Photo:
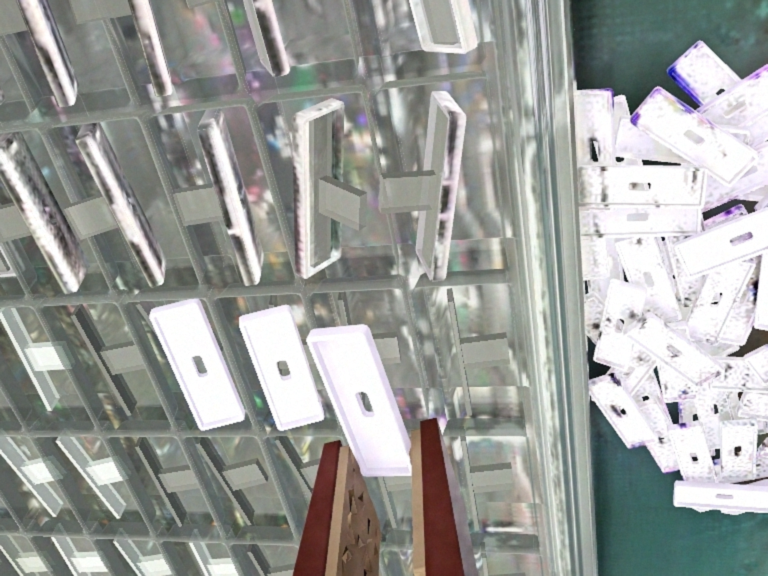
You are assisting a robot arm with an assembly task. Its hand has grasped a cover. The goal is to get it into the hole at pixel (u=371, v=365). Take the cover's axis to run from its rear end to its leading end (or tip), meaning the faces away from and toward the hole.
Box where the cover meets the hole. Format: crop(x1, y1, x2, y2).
crop(190, 110, 610, 530)
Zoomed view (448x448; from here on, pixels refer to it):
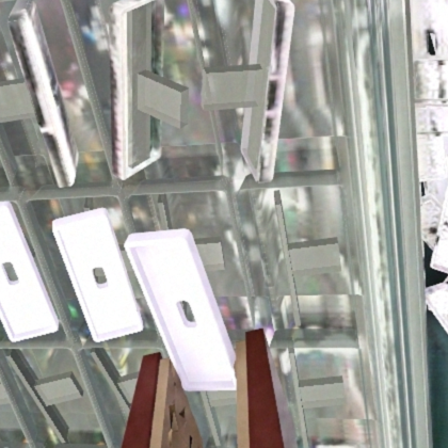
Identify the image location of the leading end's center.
(189, 308)
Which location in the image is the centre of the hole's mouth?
(193, 272)
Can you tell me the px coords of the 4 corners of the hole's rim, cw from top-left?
(124, 196), (225, 191), (256, 341), (166, 342)
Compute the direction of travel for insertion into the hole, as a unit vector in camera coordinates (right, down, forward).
[0.18, -0.57, 0.80]
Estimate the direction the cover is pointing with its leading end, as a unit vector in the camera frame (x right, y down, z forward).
[0.25, -0.55, 0.80]
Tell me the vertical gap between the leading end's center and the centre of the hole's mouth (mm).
23.2 mm
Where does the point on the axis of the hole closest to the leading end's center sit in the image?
(170, 350)
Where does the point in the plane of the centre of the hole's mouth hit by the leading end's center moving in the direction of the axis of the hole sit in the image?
(211, 231)
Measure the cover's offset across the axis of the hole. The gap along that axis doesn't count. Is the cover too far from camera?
No
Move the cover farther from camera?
Yes
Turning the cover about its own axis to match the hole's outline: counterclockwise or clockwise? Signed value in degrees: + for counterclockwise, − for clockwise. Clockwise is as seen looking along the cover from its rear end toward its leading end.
-6
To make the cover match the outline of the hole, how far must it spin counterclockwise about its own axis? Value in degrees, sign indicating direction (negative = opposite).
-6
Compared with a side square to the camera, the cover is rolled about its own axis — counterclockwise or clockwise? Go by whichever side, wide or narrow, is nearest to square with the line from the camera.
counterclockwise
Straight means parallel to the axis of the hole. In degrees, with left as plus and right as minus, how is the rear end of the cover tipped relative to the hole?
+4°
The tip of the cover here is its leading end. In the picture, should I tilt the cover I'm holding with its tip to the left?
Yes
